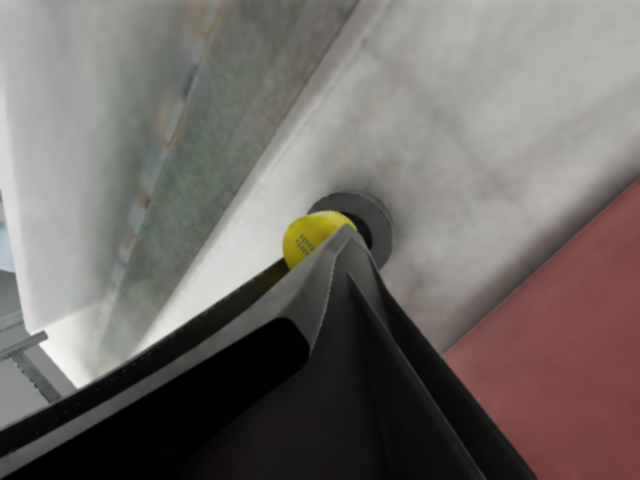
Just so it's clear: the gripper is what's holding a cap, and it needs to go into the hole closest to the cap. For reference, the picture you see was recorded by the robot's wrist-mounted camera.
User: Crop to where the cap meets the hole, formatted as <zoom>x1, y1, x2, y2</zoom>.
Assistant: <zoom>260, 150, 410, 300</zoom>
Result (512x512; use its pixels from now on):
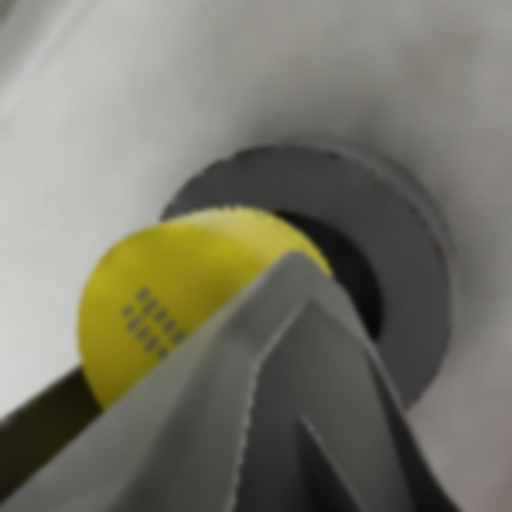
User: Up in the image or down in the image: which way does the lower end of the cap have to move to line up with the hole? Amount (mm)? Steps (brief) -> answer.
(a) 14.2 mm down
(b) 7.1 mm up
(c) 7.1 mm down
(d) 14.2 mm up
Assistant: Leading end at (237, 315), hole at (285, 306)
Gap along the axis ≈ 24.5 mm
Pushed straight in, it lands at (283, 268)
Its miss has a component of 37.4 px up in the image
Scale that way ≈ 5.29 px/mm
Offset = 37.4 / 5.29 = 7.1 mm
Final answer: c
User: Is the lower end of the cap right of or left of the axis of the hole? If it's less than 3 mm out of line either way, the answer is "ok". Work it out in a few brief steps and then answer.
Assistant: Leading end at (237, 315), hole at (285, 306)
Gap along the axis ≈ 24.5 mm
Pushed straight in, it lands at (283, 268)
Its miss has a component of 3.1 px left
Scale that way ≈ 5.45 px/mm
Offset = 3.1 / 5.45 = 0.6 mm
Final answer: ok
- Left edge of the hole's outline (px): (196, 294)
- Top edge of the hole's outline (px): (289, 212)
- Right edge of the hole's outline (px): (382, 319)
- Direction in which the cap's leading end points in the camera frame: [0.44, -0.22, 0.87]
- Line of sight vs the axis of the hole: 25°
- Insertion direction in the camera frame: [0.37, -0.33, 0.87]
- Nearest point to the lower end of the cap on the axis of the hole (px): (240, 359)
